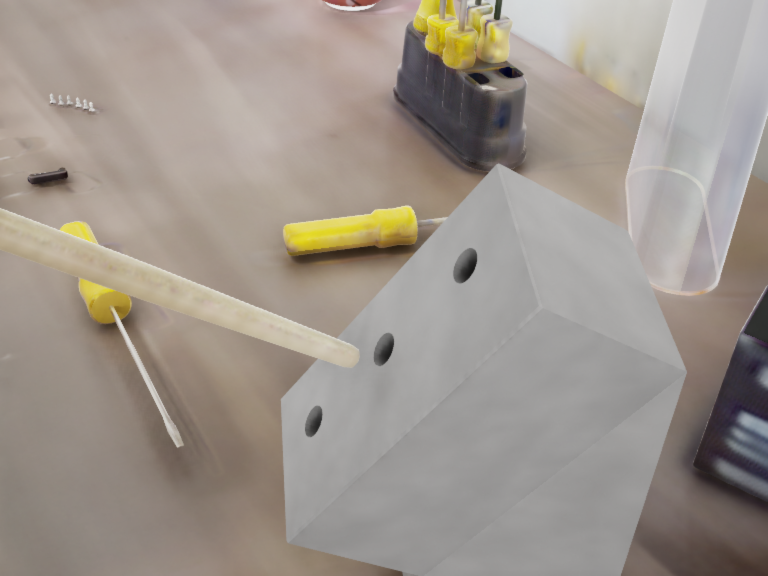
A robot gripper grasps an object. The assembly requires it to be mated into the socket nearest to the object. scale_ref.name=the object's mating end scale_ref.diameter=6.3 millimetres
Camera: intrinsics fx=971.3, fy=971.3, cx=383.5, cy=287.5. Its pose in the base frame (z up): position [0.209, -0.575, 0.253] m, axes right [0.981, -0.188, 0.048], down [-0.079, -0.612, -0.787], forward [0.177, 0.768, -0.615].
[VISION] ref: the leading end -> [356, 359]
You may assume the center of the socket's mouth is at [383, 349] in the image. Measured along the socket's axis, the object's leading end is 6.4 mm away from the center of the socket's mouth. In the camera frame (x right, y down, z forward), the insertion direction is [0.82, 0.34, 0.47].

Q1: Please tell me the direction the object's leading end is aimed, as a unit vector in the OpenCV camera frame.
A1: [0.82, 0.34, 0.46]
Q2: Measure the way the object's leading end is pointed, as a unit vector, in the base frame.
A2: [0.86, -0.01, -0.51]
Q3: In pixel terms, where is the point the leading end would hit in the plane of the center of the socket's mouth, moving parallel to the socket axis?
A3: [379, 367]
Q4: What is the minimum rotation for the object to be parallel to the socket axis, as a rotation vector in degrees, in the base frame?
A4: [0, 0, 0]
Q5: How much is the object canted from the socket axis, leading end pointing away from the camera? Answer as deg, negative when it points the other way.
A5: 0
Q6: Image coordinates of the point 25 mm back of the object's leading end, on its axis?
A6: [262, 324]
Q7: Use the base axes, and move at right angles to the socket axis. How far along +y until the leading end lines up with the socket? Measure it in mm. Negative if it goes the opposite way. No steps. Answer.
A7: 3.2
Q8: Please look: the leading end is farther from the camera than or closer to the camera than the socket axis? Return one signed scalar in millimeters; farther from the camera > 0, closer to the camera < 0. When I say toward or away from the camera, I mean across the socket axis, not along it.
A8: -1.0
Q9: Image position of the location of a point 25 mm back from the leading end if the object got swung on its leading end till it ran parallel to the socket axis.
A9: [263, 324]
